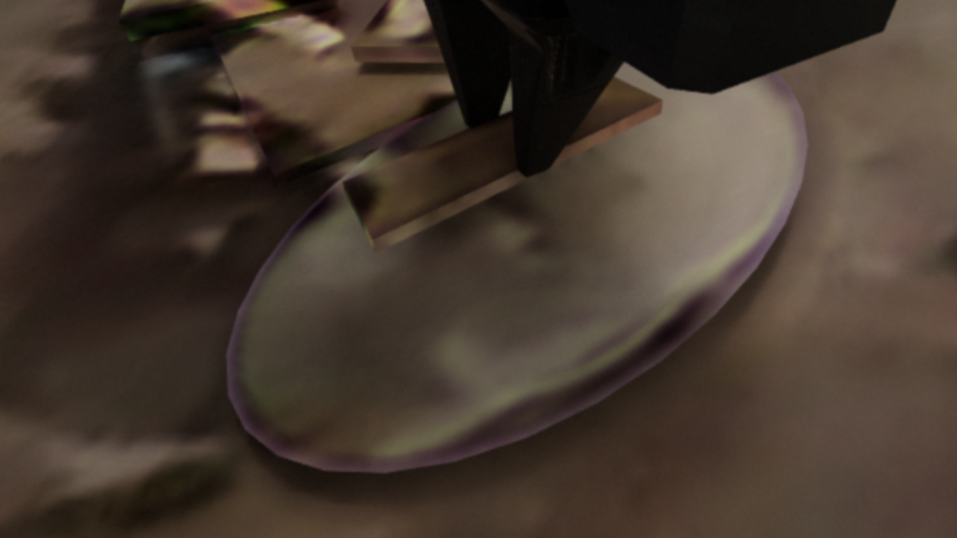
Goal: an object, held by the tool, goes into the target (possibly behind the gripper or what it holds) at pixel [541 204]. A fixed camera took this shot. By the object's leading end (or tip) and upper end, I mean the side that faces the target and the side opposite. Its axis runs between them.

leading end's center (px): (505, 154)
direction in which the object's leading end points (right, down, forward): [0.04, 0.67, 0.74]
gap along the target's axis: 20.8 mm
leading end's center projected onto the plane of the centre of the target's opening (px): (511, 199)

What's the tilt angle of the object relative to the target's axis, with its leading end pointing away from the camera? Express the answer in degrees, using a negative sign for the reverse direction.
-2

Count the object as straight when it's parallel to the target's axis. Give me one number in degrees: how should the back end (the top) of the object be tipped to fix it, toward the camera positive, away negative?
+2°

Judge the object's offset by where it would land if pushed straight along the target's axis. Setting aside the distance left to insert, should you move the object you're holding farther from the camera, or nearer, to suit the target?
Nearer

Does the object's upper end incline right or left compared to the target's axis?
right
